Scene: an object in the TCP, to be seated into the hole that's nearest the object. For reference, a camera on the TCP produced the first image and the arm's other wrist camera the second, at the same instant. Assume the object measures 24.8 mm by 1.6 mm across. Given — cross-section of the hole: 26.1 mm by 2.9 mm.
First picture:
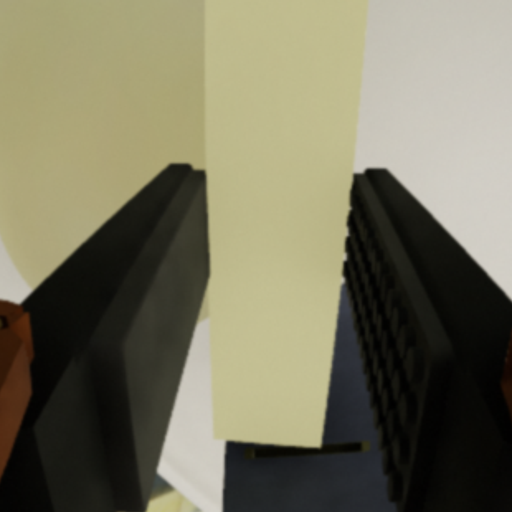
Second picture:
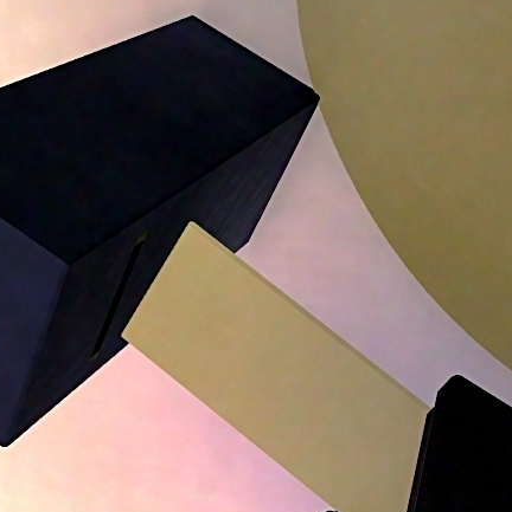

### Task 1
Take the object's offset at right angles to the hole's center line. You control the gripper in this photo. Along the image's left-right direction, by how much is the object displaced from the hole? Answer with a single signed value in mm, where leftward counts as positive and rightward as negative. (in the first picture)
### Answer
+9.4 mm
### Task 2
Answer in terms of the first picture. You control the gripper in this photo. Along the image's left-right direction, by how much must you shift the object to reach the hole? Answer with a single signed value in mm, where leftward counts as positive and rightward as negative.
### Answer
-9.4 mm
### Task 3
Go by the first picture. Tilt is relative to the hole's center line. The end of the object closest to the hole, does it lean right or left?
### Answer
It leans left.
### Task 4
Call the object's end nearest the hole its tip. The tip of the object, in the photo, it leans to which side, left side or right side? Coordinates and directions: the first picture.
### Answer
left
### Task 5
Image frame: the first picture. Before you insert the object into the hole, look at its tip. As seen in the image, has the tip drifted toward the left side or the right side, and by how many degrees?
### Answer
The left side, 5 degrees
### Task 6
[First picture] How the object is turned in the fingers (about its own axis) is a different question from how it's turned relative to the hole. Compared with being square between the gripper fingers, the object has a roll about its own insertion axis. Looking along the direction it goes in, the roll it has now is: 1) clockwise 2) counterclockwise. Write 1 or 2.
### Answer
1
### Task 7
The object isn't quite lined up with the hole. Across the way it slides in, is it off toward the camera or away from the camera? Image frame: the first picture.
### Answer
toward
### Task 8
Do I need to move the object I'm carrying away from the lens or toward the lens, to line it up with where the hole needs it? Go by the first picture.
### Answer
I need to move it away from the lens.
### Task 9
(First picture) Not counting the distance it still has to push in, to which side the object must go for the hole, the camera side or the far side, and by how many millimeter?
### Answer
To the far side, 1.3 mm.
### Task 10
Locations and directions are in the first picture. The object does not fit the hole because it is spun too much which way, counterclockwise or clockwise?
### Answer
clockwise
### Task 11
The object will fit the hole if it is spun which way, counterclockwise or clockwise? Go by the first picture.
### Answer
counterclockwise
